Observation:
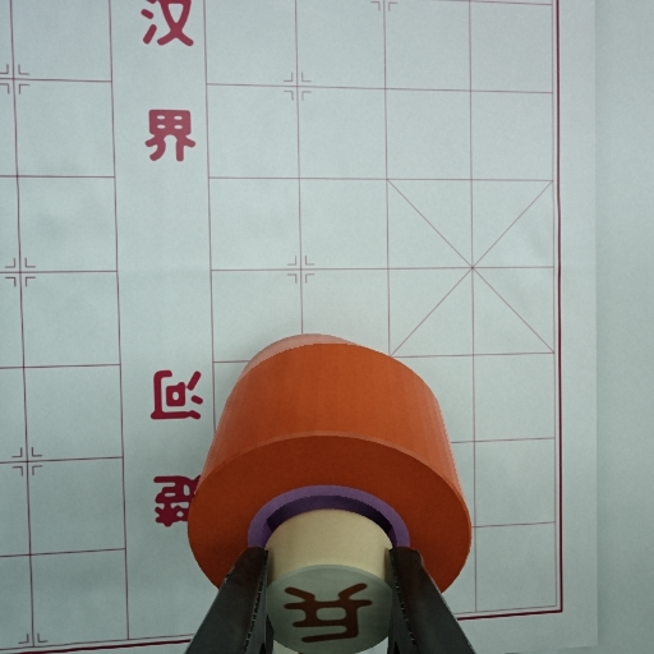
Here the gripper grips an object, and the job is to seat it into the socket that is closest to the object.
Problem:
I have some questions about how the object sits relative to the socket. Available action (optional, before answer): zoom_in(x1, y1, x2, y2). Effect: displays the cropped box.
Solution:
zoom_in(200, 424, 430, 654)
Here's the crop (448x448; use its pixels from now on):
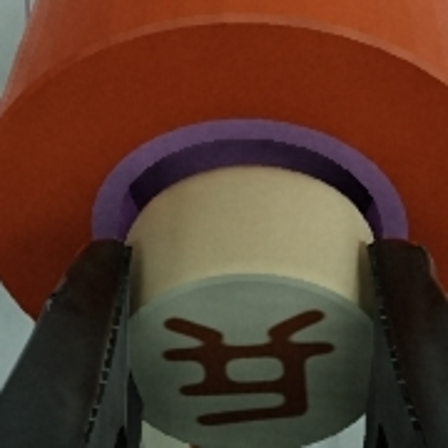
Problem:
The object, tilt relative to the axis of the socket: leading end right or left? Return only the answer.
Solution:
left
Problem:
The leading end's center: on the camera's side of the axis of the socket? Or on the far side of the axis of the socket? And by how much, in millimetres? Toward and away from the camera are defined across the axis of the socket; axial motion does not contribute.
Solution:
camera's side, 3 mm
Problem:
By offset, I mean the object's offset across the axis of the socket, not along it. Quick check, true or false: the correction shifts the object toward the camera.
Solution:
False
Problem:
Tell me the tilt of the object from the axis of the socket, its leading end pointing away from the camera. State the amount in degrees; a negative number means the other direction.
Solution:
1
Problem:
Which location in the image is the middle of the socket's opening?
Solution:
(248, 235)
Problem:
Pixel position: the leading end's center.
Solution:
(250, 252)
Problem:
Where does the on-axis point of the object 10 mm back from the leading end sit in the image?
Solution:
(250, 345)
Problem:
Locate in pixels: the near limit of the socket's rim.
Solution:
(252, 138)
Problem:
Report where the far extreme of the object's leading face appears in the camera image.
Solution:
(247, 335)
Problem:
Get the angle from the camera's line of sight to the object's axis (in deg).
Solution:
50°
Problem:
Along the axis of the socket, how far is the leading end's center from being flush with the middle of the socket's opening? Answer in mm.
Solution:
4 mm
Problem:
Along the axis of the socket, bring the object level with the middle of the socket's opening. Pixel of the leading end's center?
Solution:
(251, 219)
